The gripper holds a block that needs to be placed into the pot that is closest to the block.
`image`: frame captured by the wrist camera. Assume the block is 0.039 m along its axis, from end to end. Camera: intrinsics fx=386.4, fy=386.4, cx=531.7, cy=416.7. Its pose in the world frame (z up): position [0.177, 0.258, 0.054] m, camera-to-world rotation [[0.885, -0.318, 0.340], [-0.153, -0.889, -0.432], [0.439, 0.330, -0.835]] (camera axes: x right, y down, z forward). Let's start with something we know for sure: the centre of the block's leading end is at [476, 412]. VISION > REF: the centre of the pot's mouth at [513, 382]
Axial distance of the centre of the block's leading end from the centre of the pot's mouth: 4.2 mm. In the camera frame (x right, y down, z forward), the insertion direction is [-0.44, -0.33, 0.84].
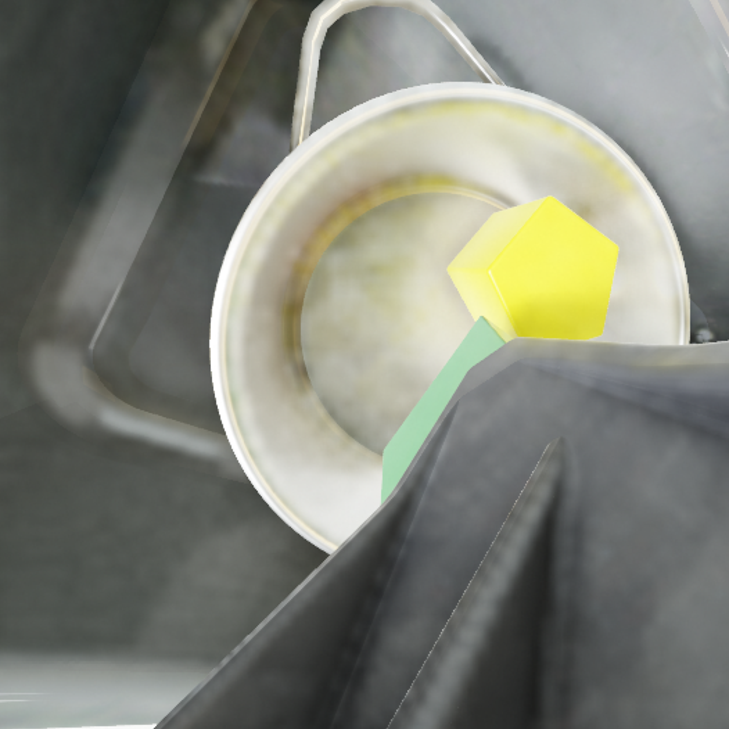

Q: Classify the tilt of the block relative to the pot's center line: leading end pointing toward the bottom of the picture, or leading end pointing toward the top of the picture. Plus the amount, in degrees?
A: Up, 5°
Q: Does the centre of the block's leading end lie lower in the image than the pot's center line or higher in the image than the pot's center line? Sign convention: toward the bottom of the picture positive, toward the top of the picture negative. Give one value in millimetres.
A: 4.8
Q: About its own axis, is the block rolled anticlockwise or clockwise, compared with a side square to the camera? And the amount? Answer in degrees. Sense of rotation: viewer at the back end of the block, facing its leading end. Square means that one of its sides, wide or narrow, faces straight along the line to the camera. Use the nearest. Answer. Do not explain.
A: Anticlockwise, 32°
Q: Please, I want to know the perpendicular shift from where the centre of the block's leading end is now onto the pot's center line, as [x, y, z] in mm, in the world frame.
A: [12.0, 2.8, 0.0]
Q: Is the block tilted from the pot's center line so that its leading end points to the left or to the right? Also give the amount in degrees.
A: Right, 8°
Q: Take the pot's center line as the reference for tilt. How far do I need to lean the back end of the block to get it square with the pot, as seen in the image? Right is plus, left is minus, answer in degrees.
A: 8°
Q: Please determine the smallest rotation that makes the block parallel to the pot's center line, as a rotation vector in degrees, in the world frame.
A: [-3, 9, 0]
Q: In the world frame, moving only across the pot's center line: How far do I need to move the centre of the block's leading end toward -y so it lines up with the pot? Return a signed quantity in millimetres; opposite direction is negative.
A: -2.8
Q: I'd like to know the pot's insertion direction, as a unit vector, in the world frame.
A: [0.00, 0.00, -1.00]
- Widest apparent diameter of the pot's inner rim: 482 px
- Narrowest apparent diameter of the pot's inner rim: 447 px
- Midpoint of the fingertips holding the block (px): [550, 402]
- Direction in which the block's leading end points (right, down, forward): [-0.31, -0.42, 0.85]
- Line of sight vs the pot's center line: 28°
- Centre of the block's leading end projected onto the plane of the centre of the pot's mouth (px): [471, 406]
